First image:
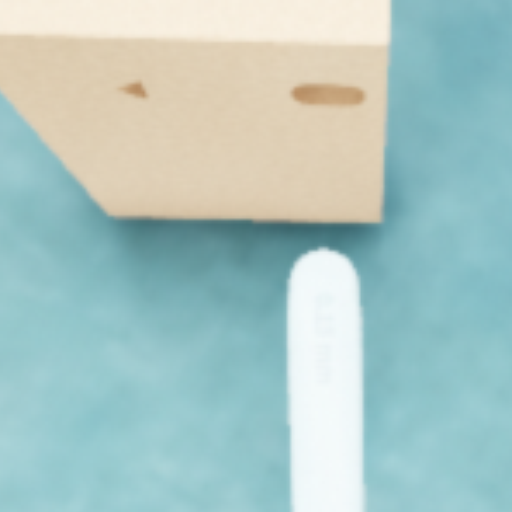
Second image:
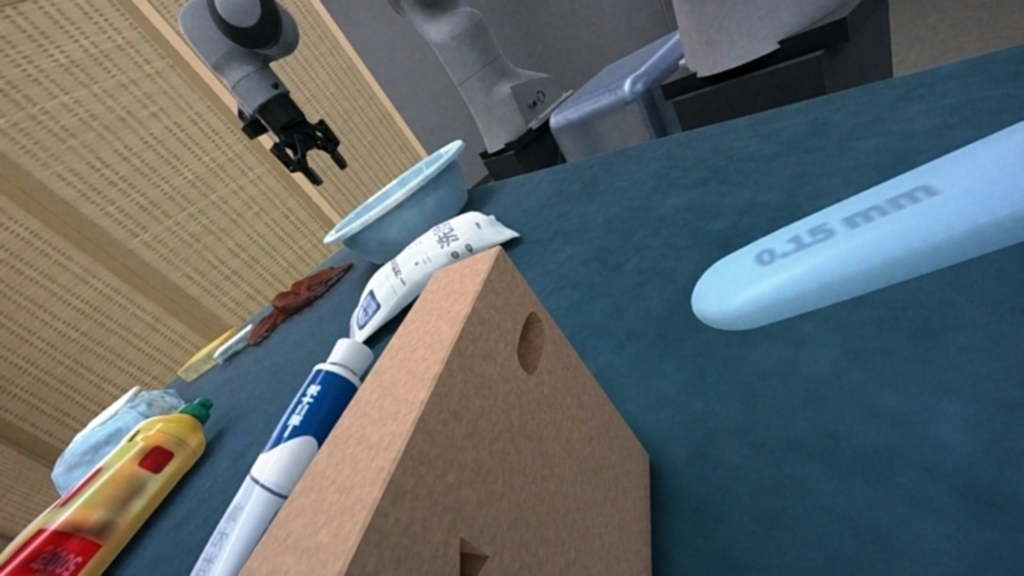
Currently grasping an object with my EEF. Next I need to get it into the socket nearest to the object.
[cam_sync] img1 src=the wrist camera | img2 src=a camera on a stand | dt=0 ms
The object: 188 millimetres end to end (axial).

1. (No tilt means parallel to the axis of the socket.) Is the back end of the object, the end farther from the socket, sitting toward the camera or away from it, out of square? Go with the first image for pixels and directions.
Toward the camera
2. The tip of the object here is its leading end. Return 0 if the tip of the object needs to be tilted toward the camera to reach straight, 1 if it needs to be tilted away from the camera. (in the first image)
0
